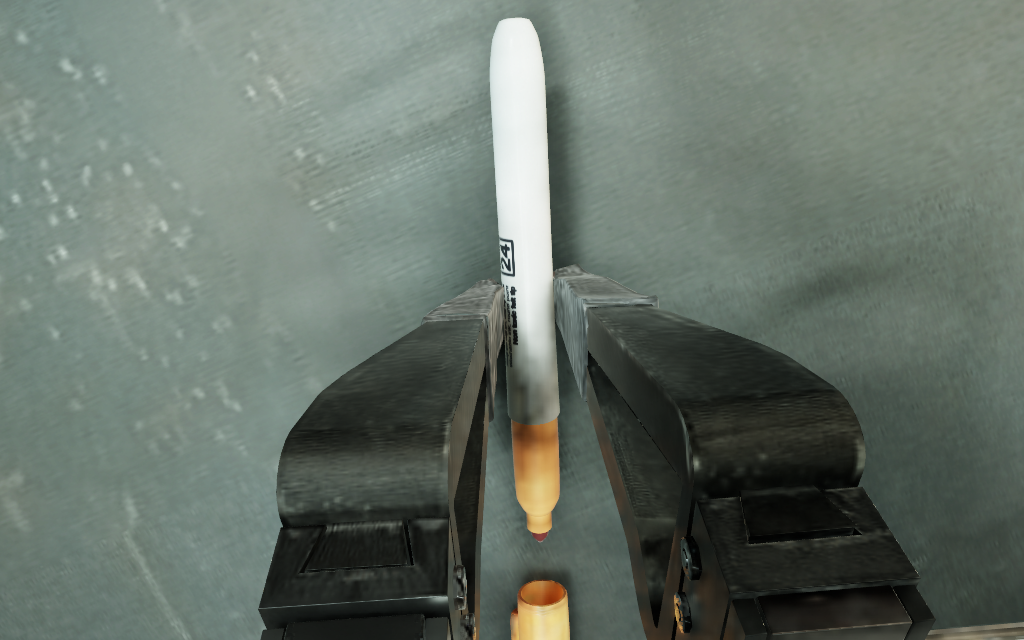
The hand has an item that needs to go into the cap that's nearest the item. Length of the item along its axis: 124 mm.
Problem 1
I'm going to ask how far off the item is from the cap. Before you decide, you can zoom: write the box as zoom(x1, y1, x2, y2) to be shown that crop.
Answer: zoom(400, 400, 640, 640)
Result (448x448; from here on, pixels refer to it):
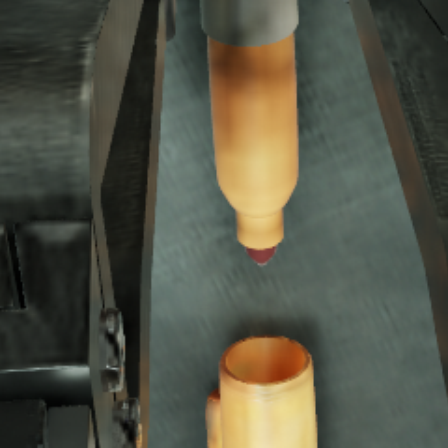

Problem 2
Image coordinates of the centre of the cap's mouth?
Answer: (265, 359)

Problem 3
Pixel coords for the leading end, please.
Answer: (261, 263)

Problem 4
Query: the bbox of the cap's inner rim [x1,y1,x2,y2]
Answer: [225, 337, 305, 382]

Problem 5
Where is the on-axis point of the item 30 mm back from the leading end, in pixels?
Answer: (252, 71)

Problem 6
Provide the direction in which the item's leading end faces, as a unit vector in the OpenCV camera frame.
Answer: [0.06, 0.95, 0.32]

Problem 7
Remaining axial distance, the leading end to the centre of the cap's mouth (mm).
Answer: 14.5 mm

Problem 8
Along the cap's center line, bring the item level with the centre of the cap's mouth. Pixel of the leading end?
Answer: (266, 360)

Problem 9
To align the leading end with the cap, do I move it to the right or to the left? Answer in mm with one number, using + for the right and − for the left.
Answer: -0.2

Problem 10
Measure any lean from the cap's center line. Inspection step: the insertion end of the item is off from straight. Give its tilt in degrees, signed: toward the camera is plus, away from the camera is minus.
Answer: -10°

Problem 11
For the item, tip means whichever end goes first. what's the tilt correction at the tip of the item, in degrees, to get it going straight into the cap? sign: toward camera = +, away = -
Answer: +10°
